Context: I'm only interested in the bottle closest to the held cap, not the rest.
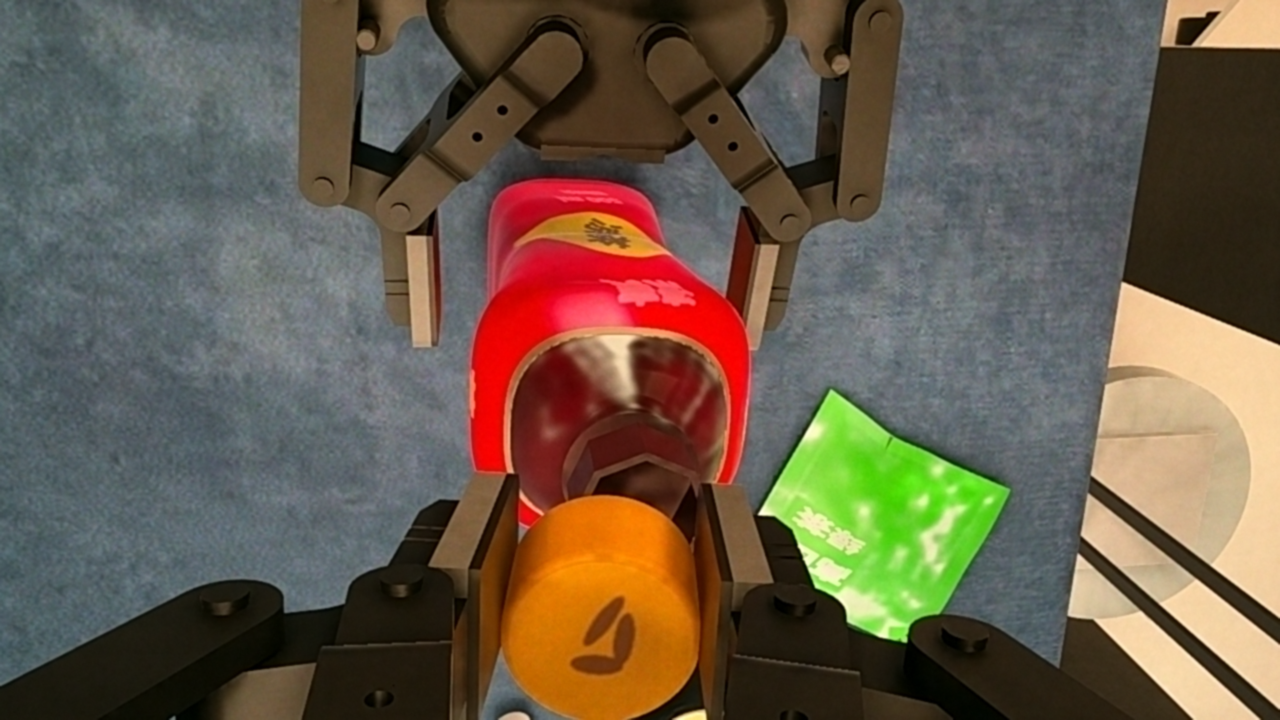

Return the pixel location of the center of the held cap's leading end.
(604, 577)

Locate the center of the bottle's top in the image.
(642, 518)

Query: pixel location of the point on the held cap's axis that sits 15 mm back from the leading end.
(601, 631)

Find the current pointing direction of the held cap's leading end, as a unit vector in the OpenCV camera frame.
[-0.01, -0.34, 0.94]

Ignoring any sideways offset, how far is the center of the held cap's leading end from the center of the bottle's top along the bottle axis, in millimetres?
12.9 mm

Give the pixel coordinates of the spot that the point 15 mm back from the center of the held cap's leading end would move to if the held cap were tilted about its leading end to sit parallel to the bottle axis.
(613, 629)

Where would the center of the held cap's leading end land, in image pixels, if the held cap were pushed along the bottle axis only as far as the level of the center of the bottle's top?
(597, 539)

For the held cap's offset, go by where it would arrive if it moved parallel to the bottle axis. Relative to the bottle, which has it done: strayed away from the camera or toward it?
away

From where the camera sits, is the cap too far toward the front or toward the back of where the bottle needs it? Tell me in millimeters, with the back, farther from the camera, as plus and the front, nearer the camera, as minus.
+2.0 mm
